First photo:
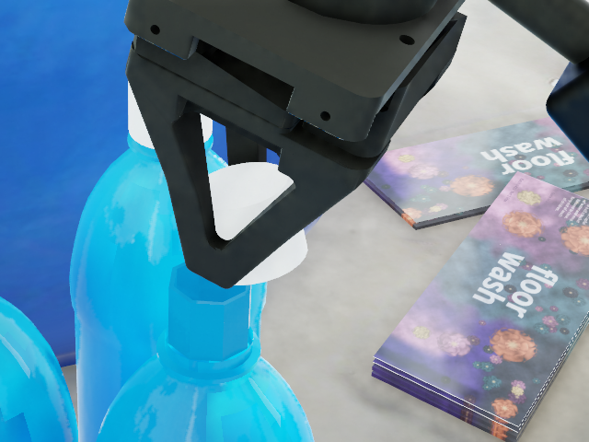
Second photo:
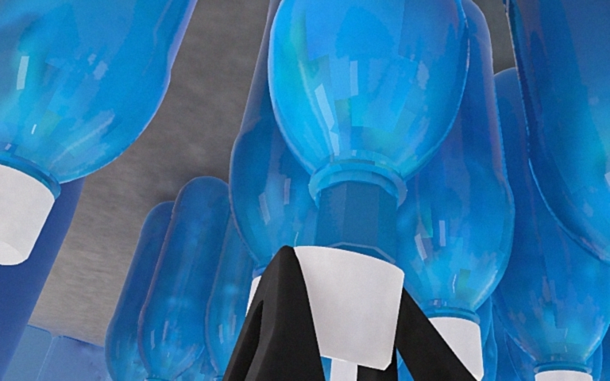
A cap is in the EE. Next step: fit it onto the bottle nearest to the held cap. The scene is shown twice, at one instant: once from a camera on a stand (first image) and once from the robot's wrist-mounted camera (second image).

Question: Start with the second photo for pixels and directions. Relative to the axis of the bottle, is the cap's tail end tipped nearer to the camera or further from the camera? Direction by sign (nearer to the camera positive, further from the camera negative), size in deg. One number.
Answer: -13
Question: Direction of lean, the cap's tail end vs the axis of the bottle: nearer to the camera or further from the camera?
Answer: further
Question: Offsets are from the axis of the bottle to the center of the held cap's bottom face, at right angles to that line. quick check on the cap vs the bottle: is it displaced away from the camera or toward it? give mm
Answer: toward the camera, 13 mm
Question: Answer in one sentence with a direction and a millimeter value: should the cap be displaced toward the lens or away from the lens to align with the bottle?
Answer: It should be displaced 13 mm away from the lens.
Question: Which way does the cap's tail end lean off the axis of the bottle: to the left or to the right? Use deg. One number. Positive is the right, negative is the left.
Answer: -7
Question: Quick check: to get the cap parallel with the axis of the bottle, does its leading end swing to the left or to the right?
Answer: left
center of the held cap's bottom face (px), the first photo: (256, 257)
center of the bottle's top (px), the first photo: (210, 280)
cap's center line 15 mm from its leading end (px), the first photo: (245, 212)
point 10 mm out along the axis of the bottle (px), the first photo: (211, 252)
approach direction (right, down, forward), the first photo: [-0.05, 0.83, 0.55]
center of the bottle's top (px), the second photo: (352, 262)
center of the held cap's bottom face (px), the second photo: (345, 263)
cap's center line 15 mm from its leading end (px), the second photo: (334, 320)
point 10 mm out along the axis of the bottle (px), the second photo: (350, 294)
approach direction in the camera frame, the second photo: [0.12, -0.83, 0.54]
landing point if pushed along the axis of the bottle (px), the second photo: (347, 241)
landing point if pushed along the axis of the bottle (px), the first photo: (255, 276)
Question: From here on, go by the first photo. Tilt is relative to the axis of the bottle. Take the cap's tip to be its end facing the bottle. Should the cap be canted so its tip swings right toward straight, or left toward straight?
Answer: Left
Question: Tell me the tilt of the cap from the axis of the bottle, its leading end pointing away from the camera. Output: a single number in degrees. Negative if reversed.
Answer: -6
